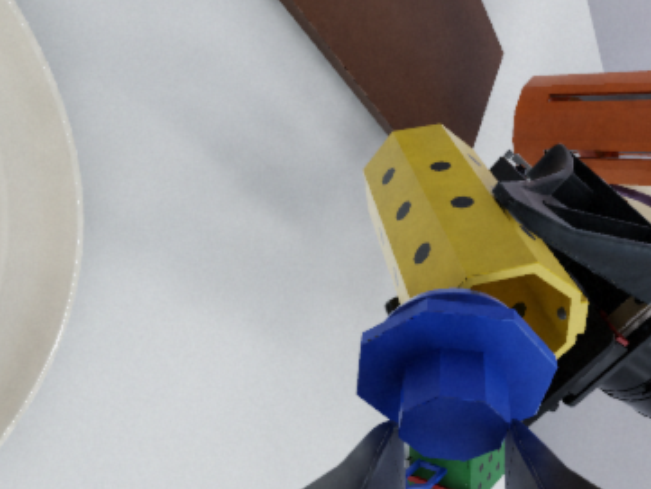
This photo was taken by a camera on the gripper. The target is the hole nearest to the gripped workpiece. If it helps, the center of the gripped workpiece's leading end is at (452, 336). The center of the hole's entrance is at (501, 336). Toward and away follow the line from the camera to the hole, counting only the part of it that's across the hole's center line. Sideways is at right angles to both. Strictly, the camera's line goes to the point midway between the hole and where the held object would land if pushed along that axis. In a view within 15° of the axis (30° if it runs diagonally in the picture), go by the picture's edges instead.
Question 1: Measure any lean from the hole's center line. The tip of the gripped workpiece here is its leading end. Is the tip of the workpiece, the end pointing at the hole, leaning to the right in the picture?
Yes
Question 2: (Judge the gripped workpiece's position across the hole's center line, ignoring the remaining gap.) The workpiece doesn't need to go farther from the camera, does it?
Yes, it does.
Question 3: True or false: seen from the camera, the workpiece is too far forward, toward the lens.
True
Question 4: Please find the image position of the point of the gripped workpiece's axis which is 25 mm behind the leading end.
(453, 416)
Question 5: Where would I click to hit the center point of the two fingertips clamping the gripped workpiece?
(450, 407)
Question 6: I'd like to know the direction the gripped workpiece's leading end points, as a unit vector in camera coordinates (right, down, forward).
[0.05, -0.69, 0.72]
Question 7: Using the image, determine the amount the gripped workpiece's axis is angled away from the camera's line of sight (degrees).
47°
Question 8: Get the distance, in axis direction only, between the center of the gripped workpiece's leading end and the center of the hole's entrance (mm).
6 mm
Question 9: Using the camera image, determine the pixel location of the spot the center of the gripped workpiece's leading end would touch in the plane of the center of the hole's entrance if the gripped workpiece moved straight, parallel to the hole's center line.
(446, 322)
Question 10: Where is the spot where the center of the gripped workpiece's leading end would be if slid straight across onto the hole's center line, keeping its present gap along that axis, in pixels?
(509, 350)
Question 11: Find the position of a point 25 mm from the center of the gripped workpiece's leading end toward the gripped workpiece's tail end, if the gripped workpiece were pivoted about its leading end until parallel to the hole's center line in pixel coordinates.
(482, 407)
